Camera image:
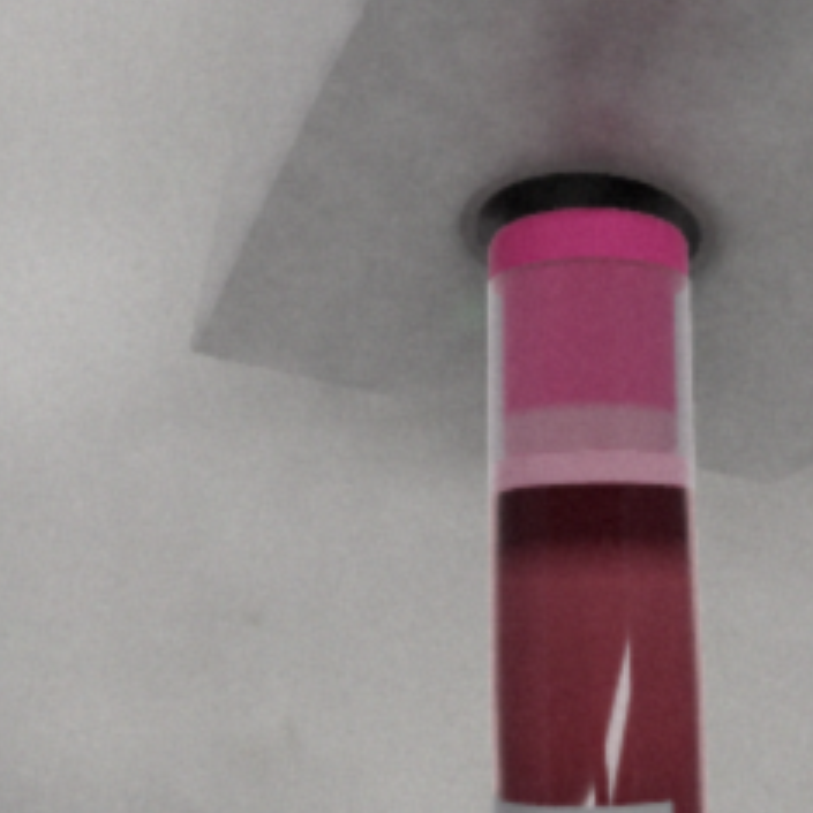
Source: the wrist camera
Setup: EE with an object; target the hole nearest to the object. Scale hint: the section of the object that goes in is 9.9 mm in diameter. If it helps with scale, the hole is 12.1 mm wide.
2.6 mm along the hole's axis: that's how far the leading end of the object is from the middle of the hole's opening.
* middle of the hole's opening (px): [587, 235]
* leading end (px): [588, 234]
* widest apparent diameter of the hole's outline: 226 px
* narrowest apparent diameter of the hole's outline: 117 px
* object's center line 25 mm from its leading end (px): [598, 748]
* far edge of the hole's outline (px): [583, 289]
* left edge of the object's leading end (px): [488, 235]
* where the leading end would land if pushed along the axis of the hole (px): [591, 191]
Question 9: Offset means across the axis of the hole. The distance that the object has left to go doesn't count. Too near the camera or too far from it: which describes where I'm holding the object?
Too near the camera.
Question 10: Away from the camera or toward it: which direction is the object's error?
Toward the camera.
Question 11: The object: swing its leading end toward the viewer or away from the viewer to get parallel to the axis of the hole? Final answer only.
away
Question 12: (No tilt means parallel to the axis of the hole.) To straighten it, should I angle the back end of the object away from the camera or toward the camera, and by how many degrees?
Toward the camera, 13.7 degrees
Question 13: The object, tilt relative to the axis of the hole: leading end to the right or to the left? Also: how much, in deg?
left, 4.4°
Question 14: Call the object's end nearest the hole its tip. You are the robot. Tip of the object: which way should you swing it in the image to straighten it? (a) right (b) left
a
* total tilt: 14.3°
